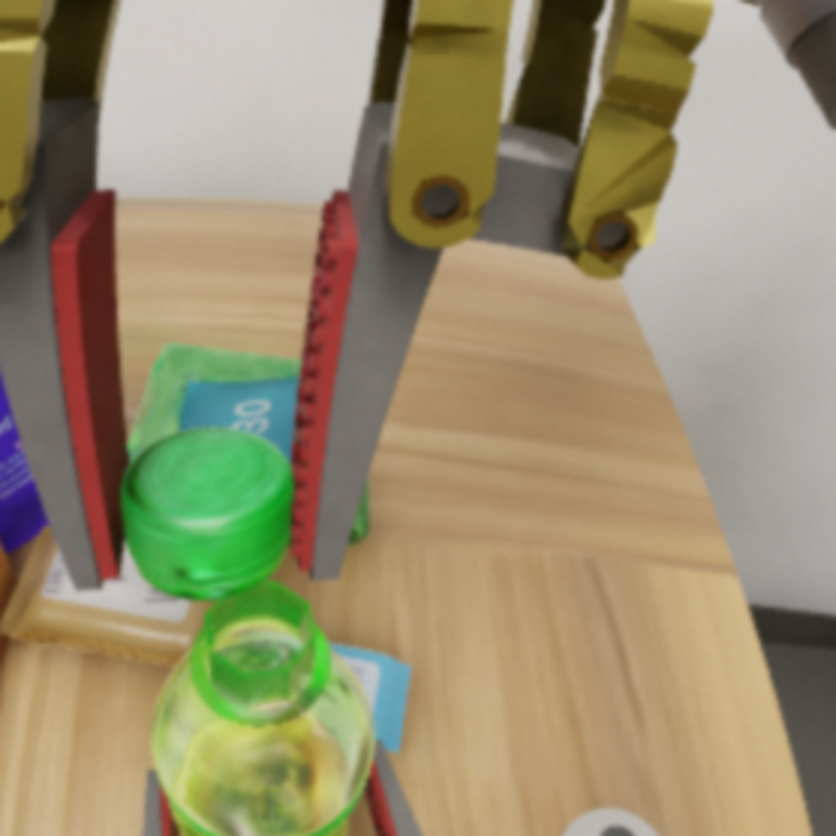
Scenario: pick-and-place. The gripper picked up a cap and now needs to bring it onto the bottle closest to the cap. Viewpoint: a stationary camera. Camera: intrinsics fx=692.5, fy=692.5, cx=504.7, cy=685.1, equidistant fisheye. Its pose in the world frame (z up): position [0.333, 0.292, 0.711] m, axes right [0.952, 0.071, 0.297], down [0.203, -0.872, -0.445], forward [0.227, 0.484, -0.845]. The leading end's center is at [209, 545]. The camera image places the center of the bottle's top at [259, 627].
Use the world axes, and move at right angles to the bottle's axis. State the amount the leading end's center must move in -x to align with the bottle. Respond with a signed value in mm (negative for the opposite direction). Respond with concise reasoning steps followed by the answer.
Move right ≈ 9.0 mm, along [0.95, 0.32, 0.00]
Move away from the camera ≈ -3.3 mm, along [-0.32, 0.95, 0.00]
x: 9.0 × 0.95 + -3.3 × -0.32 = 9.6 mm
=> -9.6

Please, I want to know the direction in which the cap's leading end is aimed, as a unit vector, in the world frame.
[0.05, -0.17, -0.98]

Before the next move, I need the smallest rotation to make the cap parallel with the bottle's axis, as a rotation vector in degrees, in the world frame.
[10, 3, 0]

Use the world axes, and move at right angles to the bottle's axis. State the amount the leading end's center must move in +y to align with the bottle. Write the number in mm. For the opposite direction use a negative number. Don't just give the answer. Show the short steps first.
Move right ≈ 9.0 mm, along [0.95, 0.32, 0.00]
Move away from the camera ≈ -3.3 mm, along [-0.32, 0.95, 0.00]
y: 9.0 × 0.32 + -3.3 × 0.95 = -0.3 mm
=> -0.3

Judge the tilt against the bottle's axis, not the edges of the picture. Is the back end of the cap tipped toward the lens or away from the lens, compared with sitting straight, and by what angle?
Away from the lens, 10°

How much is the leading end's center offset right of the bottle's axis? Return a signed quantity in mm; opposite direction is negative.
-9.0

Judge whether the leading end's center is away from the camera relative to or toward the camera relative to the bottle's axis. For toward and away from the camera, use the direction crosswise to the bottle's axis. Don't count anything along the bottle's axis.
away
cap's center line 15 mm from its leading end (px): [207, 478]
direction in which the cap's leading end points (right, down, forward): [-0.26, 0.60, 0.76]
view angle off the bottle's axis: 31°
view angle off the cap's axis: 48°
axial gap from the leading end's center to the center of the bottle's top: 24.1 mm
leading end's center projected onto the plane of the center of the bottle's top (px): [216, 617]
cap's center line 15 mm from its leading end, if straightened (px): [206, 489]
